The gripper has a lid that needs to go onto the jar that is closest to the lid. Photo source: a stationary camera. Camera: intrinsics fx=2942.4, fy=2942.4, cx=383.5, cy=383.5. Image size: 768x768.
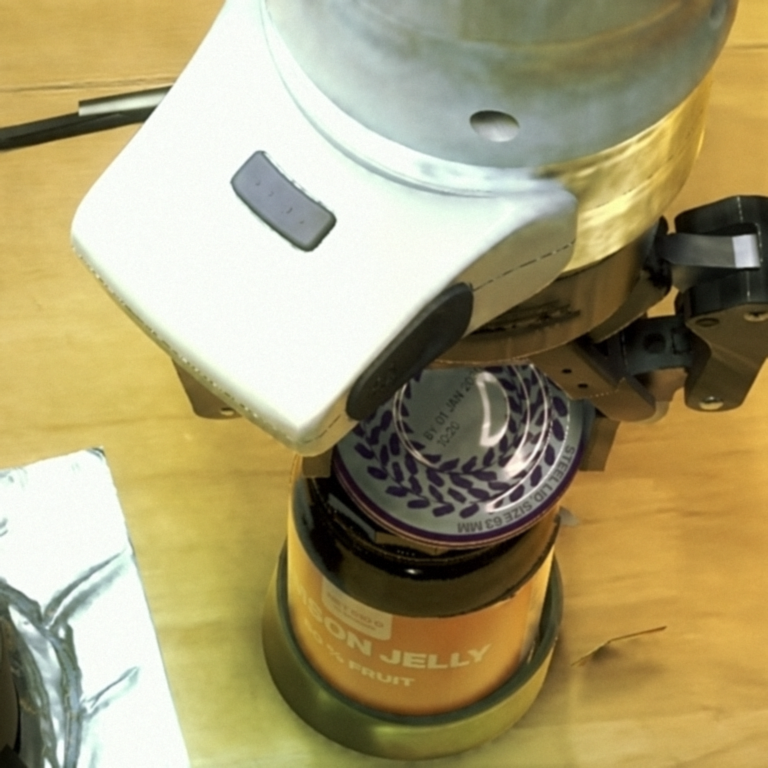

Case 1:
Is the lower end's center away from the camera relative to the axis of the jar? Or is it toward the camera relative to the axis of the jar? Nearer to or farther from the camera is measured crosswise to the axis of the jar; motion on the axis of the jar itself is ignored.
Toward
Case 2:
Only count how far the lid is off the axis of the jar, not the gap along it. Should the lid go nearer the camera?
No
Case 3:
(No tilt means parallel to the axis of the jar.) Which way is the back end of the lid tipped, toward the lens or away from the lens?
Toward the lens
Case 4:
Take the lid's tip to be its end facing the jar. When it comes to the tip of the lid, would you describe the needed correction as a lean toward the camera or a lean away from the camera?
Toward
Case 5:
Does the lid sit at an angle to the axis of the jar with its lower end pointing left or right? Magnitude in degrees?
Left, 2 deg
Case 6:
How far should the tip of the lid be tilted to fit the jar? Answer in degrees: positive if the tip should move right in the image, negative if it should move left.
+2°
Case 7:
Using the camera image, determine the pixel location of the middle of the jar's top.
[430, 436]
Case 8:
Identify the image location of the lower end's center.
[455, 416]
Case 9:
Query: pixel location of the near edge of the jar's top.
[419, 543]
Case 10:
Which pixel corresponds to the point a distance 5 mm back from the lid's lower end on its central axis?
[456, 413]
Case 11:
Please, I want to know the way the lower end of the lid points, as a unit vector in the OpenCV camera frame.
[-0.03, 0.19, 0.98]
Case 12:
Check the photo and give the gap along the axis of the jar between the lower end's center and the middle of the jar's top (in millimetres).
14.5 mm
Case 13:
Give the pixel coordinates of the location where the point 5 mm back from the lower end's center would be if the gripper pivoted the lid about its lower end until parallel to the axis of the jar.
[456, 407]
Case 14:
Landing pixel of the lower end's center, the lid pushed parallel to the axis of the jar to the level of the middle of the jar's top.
[452, 442]
